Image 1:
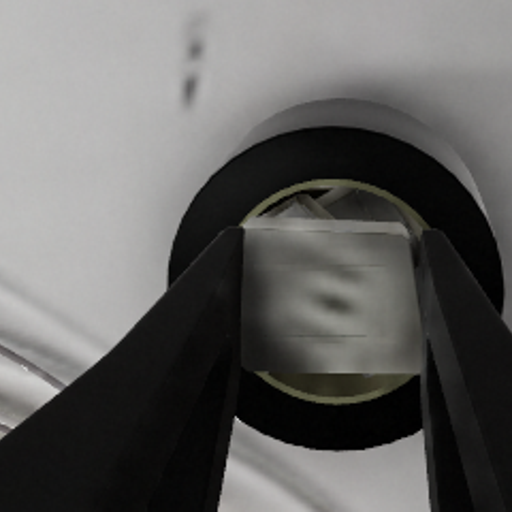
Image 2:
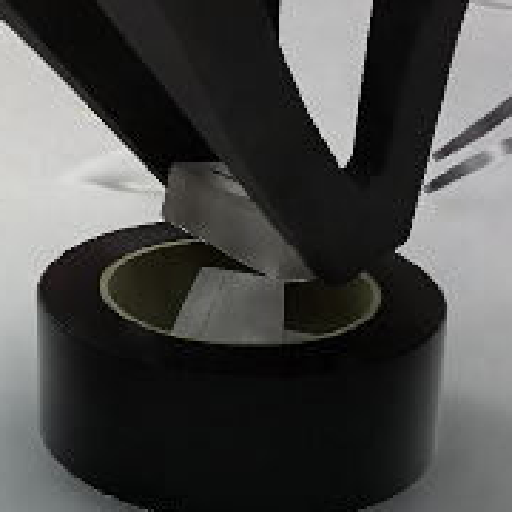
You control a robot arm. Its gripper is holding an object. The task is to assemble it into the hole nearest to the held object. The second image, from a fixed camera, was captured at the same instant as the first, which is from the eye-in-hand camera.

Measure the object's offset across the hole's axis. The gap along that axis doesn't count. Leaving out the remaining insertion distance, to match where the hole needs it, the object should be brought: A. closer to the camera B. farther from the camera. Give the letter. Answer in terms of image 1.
B
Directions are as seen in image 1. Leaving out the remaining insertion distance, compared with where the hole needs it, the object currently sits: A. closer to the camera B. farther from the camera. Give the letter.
A
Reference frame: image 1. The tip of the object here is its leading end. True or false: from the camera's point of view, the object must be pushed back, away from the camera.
True
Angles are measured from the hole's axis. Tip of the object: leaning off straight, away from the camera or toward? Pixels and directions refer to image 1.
Away
